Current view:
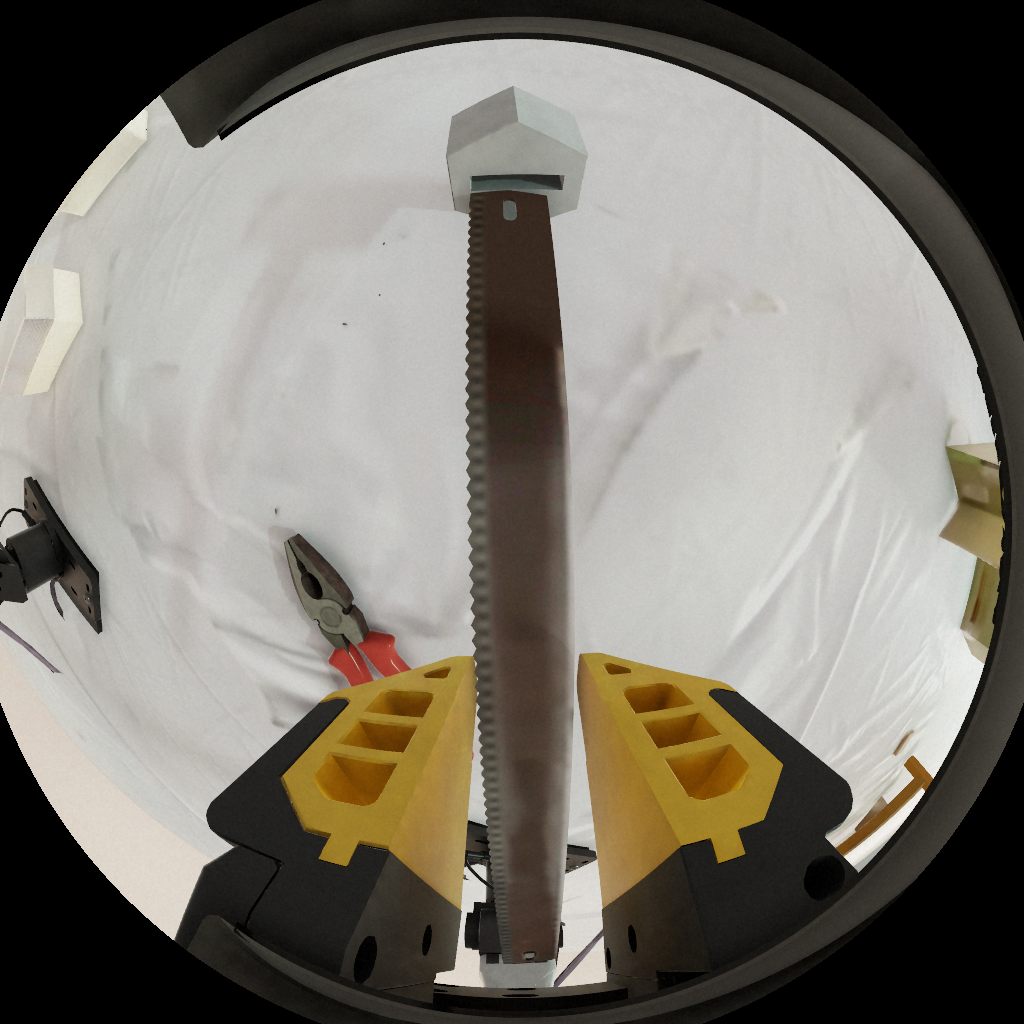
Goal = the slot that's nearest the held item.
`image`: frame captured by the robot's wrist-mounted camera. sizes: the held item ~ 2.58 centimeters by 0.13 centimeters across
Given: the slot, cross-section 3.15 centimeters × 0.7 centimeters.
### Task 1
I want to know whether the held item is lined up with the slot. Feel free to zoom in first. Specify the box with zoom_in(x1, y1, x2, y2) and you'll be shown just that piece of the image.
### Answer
zoom_in(390, 140, 670, 420)
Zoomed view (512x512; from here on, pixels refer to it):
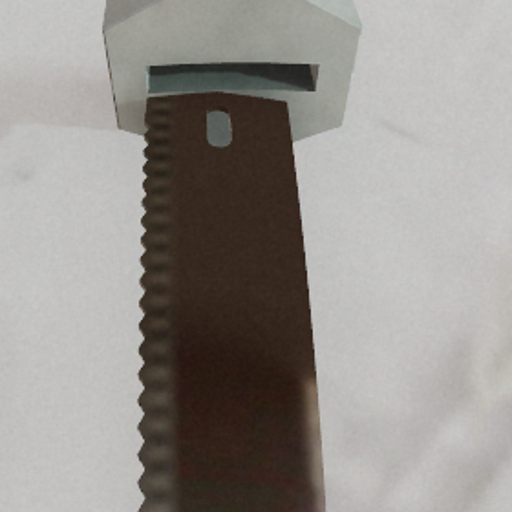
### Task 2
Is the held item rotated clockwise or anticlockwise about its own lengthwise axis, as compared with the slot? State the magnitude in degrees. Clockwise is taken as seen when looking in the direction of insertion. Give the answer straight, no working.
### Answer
clockwise, 4 degrees
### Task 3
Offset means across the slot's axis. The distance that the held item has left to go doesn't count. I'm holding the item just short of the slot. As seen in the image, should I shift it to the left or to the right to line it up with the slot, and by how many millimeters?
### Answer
To the right, 3.1 mm
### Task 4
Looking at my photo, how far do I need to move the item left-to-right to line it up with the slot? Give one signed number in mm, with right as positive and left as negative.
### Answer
+3.1 mm
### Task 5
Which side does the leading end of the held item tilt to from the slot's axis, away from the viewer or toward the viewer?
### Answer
toward
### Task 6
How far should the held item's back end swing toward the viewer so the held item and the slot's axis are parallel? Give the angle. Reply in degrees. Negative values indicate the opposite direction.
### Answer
3
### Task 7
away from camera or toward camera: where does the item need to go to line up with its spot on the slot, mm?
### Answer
toward camera, 2.0 mm
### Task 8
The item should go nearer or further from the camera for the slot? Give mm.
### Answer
Nearer, 2.0 mm.
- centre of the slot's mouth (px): [232, 76]
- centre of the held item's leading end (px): [217, 94]
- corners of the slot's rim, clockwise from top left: [145, 66], [319, 64], [315, 91], [148, 93]
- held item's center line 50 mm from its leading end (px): [225, 298]
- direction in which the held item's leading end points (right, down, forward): [-0.03, -1.00, 0.03]
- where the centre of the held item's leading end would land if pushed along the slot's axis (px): [216, 85]
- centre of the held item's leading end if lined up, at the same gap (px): [233, 85]
